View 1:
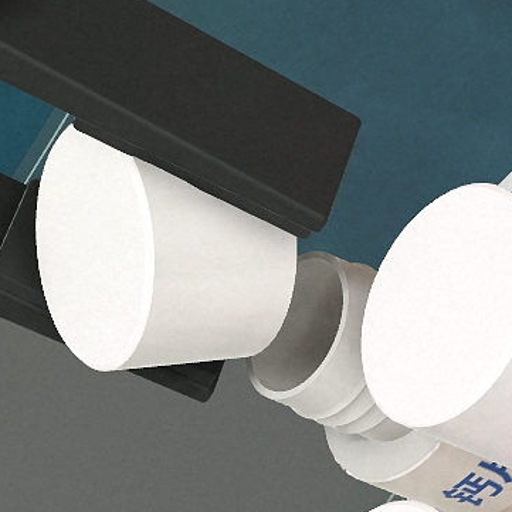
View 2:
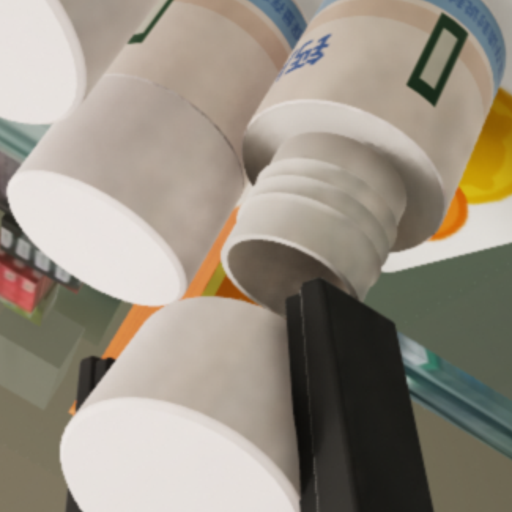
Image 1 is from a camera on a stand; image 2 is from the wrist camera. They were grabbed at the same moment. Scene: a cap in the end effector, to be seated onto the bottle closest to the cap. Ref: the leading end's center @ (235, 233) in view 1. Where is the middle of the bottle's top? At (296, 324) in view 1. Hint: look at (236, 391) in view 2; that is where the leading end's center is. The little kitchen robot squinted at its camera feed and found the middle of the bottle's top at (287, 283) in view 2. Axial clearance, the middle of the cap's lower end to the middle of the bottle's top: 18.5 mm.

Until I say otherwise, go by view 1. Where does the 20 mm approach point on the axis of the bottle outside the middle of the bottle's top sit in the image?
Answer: (203, 285)
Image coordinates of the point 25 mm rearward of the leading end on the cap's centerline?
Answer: (98, 244)
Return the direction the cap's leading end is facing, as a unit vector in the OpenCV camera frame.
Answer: [0.85, -0.07, 0.53]
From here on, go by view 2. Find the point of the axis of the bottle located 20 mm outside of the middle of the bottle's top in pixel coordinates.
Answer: (239, 380)
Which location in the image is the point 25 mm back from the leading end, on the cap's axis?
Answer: (180, 498)
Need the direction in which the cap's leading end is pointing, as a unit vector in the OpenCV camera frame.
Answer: [0.37, -0.55, 0.75]
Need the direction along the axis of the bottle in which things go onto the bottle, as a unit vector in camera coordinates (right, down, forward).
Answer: [0.44, -0.80, 0.41]
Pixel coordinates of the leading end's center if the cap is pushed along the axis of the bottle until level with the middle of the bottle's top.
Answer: (278, 307)
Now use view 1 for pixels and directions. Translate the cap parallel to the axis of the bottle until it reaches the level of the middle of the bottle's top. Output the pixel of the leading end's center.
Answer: (321, 270)
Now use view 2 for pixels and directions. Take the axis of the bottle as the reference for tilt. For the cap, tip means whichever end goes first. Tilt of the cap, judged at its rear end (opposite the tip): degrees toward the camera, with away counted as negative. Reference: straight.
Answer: 24°
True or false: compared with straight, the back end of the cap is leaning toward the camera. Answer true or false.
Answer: true
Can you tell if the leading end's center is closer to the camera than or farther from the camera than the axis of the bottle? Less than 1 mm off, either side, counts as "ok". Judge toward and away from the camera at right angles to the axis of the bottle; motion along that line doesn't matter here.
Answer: farther
